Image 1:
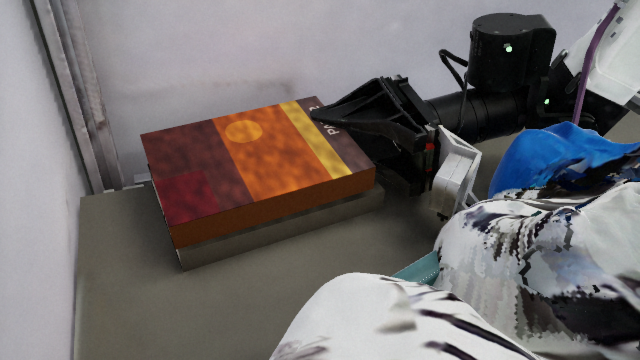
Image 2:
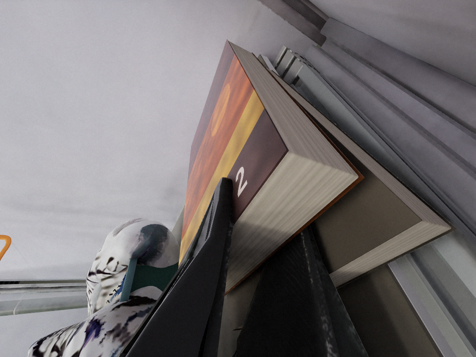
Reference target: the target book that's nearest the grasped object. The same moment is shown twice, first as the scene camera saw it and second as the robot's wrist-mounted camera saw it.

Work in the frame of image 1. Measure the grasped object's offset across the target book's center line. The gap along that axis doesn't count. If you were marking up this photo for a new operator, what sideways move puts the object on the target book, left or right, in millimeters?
Right, 7.6 mm

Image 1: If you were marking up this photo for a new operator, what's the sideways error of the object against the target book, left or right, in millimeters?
Left, 7.6 mm

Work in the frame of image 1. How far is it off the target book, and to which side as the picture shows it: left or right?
7.6 mm to the left

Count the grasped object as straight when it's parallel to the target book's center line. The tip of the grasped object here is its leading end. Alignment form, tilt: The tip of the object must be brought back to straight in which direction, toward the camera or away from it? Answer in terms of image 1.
The tip must be brought back 2° toward the camera.

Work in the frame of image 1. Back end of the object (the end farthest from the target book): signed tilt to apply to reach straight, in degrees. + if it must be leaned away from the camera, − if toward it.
2°

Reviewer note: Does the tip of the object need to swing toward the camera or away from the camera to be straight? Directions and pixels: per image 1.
The tip needs to swing 2° toward the camera.

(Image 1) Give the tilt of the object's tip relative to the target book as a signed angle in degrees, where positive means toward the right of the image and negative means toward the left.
+2°
